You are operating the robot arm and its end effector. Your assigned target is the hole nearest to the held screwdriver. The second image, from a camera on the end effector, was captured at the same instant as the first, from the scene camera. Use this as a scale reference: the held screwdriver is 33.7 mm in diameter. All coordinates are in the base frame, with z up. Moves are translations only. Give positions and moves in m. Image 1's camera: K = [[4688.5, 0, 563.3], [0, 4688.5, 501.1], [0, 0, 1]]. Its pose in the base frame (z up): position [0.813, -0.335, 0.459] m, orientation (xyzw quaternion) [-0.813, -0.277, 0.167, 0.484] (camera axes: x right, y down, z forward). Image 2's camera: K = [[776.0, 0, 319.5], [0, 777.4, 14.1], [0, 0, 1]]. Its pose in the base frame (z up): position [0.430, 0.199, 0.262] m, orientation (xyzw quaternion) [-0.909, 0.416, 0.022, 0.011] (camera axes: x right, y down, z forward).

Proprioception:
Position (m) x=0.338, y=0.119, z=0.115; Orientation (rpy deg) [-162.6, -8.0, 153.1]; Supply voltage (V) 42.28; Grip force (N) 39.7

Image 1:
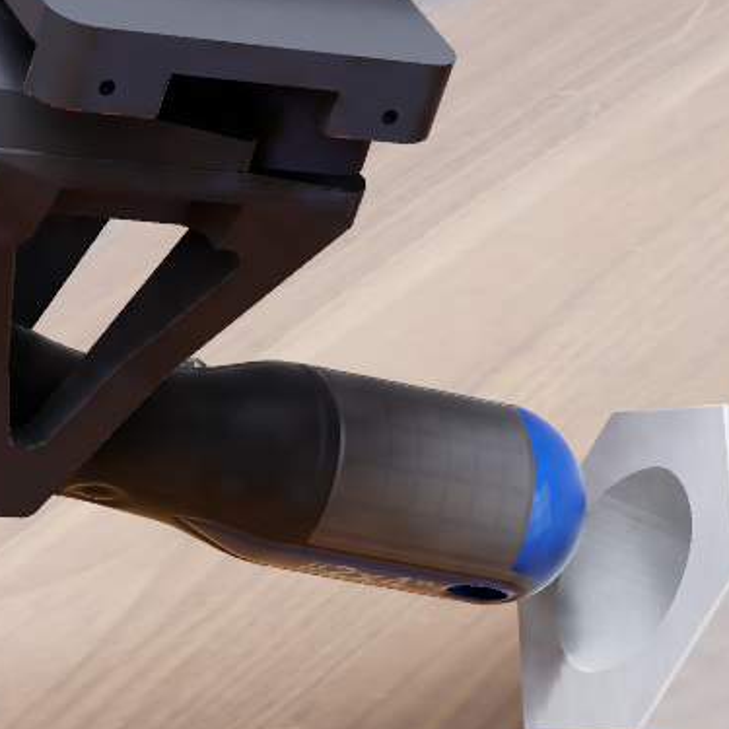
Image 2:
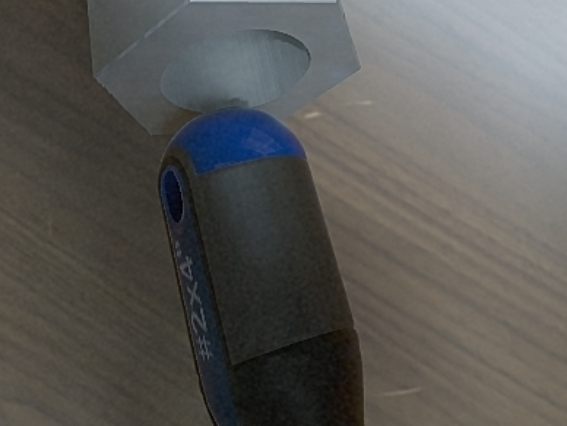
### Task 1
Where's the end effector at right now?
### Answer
x=0.338, y=0.119, z=0.115
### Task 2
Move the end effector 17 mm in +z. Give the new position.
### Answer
x=0.338, y=0.119, z=0.132
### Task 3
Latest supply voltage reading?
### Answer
42.28 V
